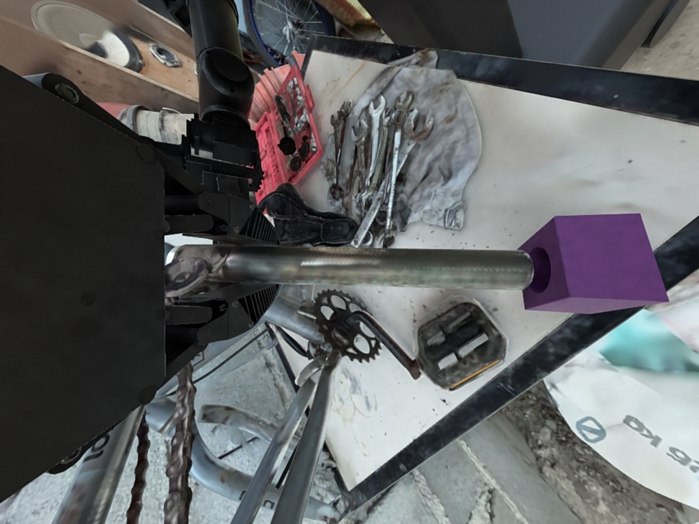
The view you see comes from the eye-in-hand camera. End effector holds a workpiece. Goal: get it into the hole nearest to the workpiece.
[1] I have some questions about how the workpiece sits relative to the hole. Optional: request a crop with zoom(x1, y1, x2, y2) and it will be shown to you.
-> zoom(320, 130, 590, 400)
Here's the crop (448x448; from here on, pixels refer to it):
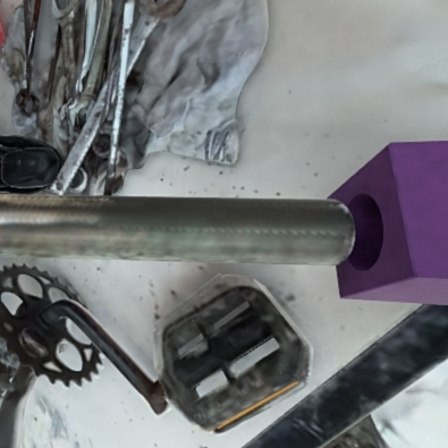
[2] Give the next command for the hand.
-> Swing the workpiece's rear end 11.5° away from the viewer, pivoting on its leading end. Shift the workpiece 2 mm away from the viewer. Then slide it straight in.
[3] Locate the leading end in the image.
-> (331, 232)
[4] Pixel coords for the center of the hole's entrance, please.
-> (360, 232)
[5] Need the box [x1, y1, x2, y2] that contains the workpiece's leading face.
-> [310, 199, 356, 265]
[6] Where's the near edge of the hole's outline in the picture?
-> (383, 232)
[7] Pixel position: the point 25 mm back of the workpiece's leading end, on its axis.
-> (268, 231)
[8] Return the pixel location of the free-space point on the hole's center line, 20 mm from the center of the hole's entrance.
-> (305, 231)
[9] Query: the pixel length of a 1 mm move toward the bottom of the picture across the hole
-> 2.4
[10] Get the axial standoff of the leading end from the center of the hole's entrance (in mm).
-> 11
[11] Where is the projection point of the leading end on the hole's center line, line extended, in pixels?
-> (329, 231)
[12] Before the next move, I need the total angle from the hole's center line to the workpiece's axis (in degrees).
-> 11.5
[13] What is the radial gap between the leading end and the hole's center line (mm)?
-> 2
